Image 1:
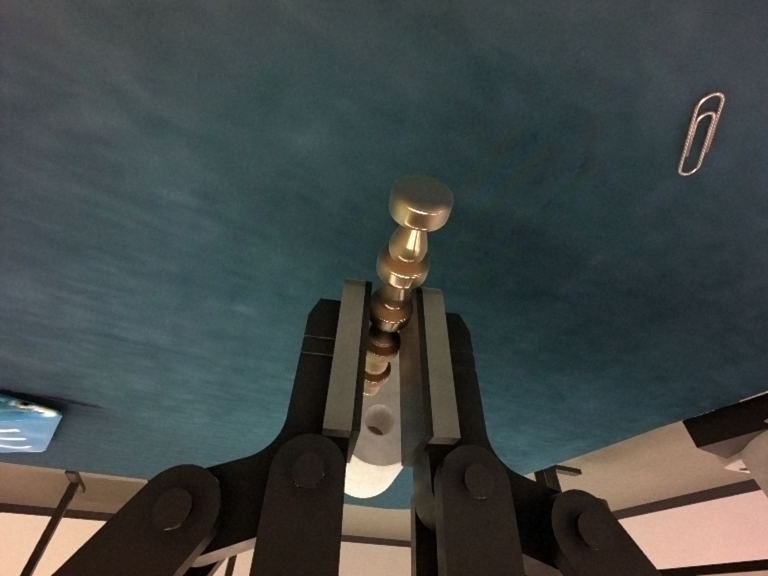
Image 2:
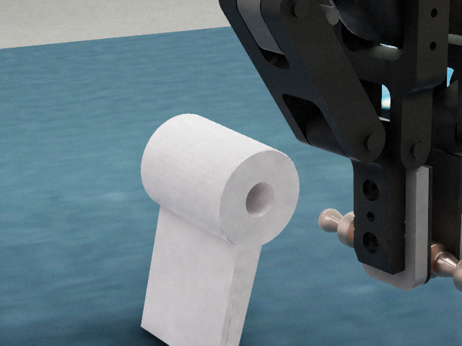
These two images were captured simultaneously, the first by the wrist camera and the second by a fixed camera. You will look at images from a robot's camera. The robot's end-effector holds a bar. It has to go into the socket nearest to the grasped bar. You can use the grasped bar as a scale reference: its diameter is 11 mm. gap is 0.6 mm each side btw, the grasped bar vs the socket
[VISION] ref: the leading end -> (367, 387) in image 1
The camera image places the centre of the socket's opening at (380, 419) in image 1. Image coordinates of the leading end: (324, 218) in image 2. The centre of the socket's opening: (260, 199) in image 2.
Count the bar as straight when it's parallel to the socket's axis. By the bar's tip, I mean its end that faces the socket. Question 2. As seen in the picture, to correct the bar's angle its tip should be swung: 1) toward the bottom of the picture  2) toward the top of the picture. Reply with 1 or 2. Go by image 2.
2

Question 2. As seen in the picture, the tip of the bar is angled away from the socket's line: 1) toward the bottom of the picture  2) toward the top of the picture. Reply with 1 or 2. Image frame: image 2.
1

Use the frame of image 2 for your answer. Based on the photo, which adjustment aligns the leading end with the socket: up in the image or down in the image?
down

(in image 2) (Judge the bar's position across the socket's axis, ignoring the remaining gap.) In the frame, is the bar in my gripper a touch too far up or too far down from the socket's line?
up

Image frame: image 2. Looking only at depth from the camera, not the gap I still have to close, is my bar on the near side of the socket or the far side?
It's on the far side.

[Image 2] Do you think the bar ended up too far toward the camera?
No

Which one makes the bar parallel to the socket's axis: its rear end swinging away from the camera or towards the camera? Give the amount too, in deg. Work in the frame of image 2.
0 deg
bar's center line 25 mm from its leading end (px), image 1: (378, 351)
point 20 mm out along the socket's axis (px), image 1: (390, 396)
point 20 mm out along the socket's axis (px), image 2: (299, 218)
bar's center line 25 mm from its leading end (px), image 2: (380, 239)
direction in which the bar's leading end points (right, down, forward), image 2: [-0.63, -0.24, 0.73]
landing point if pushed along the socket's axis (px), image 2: (280, 197)
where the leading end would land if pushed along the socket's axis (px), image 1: (358, 414)
